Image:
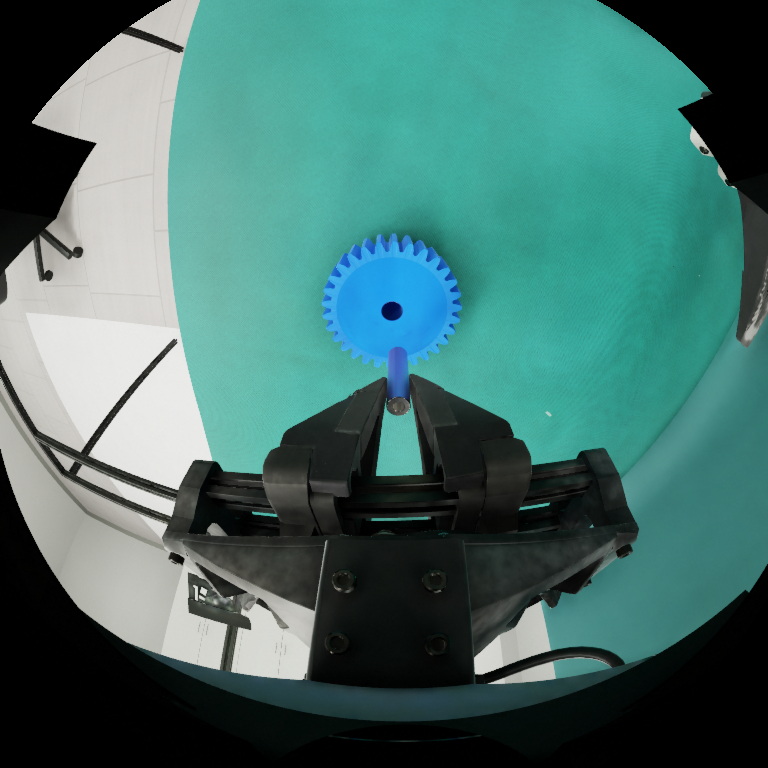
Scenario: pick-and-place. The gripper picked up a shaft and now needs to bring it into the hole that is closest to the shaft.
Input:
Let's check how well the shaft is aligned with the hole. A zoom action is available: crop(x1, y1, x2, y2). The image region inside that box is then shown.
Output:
crop(320, 300, 470, 450)
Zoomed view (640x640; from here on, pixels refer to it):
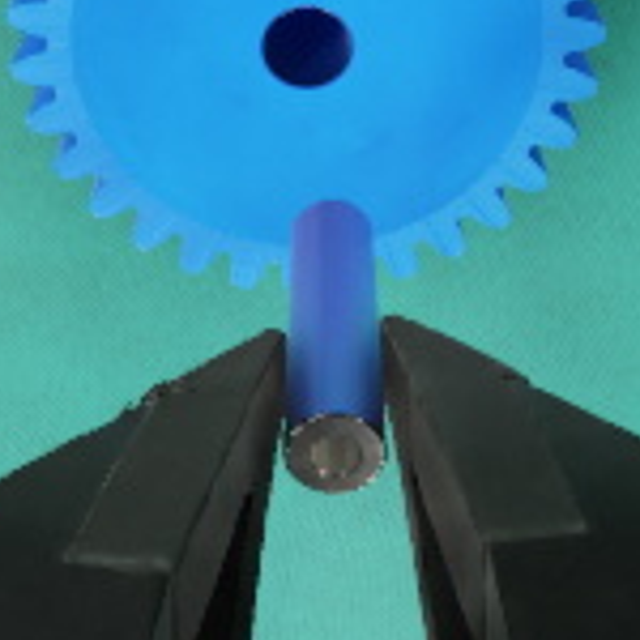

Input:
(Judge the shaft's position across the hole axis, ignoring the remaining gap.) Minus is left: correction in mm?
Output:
-2.4 mm

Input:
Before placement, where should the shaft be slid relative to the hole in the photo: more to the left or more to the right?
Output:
It should be slid more to the left.

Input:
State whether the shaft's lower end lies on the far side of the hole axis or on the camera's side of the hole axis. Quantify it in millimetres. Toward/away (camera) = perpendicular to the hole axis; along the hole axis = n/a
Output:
18.2 mm to the far side

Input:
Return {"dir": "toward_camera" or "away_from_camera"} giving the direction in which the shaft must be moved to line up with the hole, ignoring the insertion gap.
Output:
{"dir": "toward_camera"}

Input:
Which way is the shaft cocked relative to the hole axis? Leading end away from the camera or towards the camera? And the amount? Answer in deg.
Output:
4.0° away

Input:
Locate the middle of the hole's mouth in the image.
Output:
(307, 48)

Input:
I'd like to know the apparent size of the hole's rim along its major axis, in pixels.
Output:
87

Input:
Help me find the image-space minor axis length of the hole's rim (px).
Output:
78

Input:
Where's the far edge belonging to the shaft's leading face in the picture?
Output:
(333, 269)

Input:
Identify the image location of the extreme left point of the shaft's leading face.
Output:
(291, 235)

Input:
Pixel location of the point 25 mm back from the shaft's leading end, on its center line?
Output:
(333, 323)

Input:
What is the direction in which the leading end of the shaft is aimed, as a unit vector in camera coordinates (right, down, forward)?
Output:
[0.03, -0.56, 0.83]

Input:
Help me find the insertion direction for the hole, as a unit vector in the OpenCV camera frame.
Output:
[0.01, -0.62, 0.79]

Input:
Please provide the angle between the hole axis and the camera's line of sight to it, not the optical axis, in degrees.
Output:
24.3

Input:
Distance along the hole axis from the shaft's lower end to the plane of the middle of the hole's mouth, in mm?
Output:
27.7 mm

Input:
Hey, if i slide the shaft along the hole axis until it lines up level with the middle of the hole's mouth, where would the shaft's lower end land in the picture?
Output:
(327, 145)
